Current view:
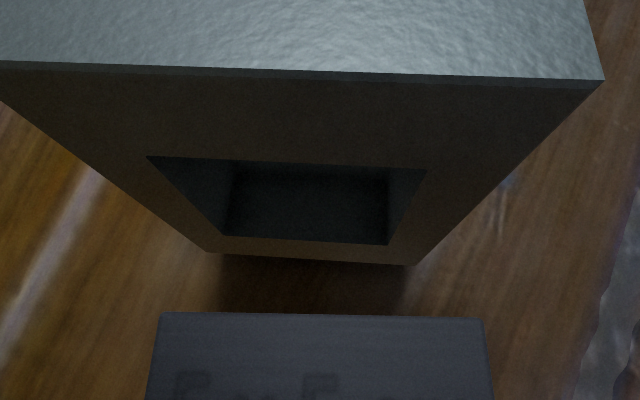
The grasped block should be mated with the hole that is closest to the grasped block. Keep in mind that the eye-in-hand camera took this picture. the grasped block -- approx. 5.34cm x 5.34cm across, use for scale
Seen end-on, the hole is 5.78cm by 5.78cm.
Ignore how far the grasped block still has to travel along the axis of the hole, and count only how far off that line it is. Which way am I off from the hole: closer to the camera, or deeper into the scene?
Closer to the camera.
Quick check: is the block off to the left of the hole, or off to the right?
It's off to the right.
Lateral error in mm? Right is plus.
8.9 mm
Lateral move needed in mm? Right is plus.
-8.9 mm
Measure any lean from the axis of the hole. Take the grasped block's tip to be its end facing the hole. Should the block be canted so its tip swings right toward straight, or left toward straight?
Right
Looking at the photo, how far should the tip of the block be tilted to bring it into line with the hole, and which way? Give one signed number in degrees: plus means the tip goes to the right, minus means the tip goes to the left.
3°
